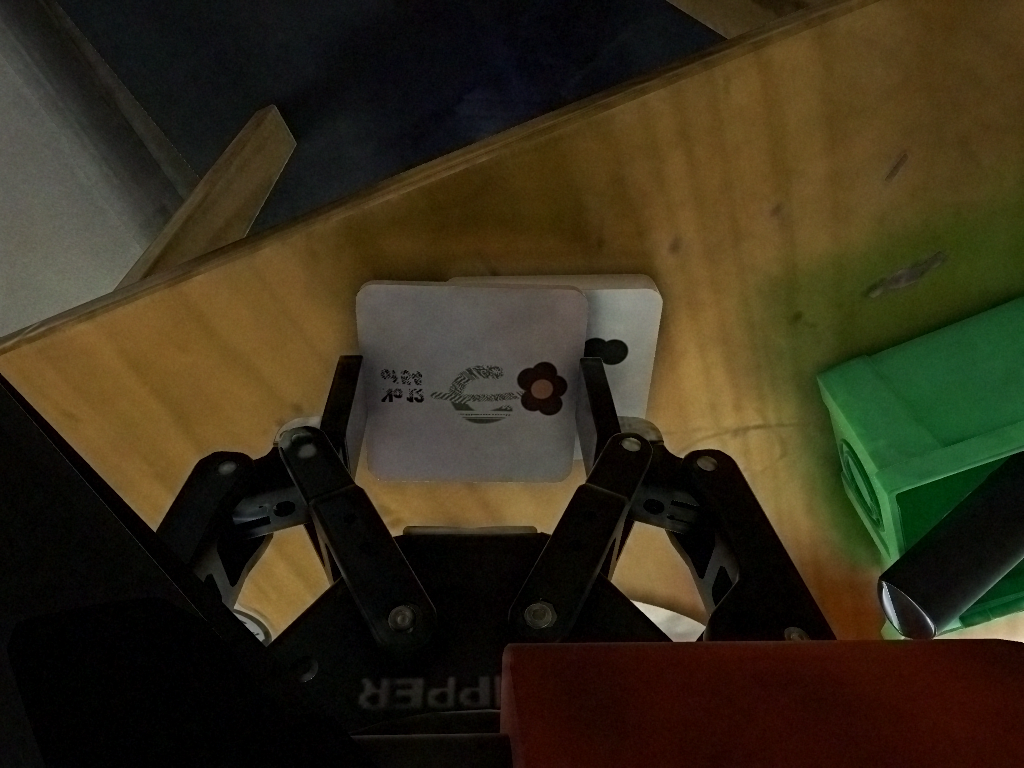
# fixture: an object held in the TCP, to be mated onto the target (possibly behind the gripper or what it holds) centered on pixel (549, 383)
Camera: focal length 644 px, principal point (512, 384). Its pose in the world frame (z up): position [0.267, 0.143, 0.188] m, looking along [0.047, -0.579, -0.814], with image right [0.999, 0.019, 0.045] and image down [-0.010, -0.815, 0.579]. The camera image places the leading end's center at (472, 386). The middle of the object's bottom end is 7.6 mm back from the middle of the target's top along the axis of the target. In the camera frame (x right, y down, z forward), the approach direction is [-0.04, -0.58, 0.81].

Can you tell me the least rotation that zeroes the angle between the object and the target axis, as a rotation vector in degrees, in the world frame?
[8, 1, 0]

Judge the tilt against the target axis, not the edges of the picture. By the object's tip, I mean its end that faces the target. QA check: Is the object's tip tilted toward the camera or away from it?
The tip is tilted 8° away from the camera.

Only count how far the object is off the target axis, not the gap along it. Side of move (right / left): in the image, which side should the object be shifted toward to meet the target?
Right

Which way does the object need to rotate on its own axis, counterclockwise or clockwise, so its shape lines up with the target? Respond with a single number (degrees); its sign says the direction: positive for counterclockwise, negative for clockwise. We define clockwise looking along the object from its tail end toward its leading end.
2

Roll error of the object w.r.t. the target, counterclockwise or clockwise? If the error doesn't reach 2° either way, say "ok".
ok

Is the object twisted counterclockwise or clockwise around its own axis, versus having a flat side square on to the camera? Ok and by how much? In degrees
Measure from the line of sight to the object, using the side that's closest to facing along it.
1° counterclockwise

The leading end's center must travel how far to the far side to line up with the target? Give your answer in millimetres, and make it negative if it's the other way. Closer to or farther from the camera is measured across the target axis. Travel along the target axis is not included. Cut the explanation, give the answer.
6.5

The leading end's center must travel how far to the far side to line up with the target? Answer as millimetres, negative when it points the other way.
6.5

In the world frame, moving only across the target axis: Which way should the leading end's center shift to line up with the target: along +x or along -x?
+x

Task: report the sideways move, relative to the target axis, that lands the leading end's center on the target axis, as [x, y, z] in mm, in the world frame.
[25.9, -4.4, 0.0]
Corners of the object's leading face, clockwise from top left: (356, 279), (588, 285), (569, 476), (370, 474)
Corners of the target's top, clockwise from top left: (439, 289), (668, 288), (638, 459), (448, 462)
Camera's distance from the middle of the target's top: 21.8 cm
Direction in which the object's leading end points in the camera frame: [-0.04, -0.46, 0.89]
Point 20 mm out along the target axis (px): (555, 420)
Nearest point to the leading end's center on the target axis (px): (551, 396)
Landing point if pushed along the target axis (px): (472, 373)
